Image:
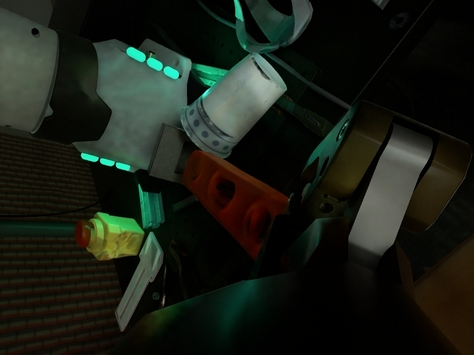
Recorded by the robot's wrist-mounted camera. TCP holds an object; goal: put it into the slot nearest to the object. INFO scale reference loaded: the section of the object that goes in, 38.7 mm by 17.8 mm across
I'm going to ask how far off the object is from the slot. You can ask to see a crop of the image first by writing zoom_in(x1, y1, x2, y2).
zoom_in(150, 120, 270, 240)
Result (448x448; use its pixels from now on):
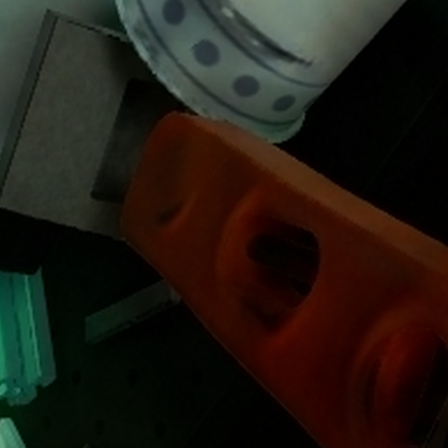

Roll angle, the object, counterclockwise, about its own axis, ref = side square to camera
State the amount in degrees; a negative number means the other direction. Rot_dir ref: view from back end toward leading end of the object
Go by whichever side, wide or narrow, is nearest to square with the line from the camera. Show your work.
Across its leading end, its midline runs from (148, 215) to (183, 126)
Square to the camera, that would run from (135, 208) to (196, 133)
So it's rolled about 20° counterclockwise
=> +20

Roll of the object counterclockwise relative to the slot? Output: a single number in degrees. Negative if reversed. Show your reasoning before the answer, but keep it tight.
Across its leading end, its midline runs from (148, 215) to (183, 126)
Matched to the slot, that would run from (149, 215) to (181, 125)
So it's rolled about 2° clockwise
=> -2

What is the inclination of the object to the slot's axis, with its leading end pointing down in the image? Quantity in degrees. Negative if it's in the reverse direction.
-6

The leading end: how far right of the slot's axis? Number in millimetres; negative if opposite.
-0.1
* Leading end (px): (165, 171)
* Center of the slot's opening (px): (140, 144)
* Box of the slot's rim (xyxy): [91, 80, 189, 206]
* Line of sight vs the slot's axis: 15 deg
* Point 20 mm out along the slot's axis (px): (153, 158)
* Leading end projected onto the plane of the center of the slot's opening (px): (140, 144)
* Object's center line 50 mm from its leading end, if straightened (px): (209, 218)
